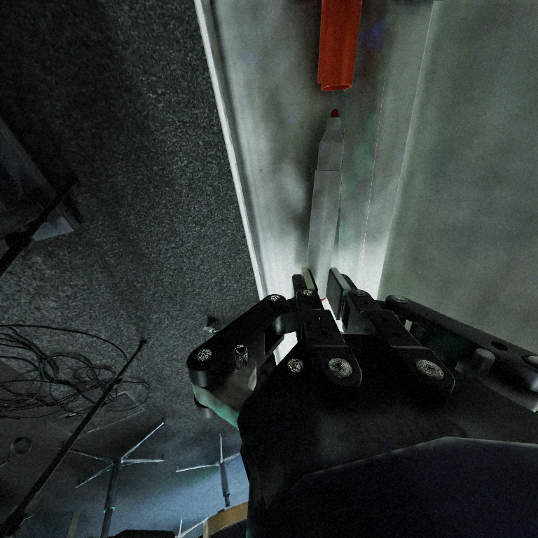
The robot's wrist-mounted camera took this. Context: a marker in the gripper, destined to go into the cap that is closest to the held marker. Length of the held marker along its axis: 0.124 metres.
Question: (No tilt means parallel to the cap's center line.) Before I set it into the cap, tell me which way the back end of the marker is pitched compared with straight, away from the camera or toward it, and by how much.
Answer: Toward the camera by 6°

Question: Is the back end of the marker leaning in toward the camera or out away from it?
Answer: toward

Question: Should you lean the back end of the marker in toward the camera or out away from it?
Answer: away
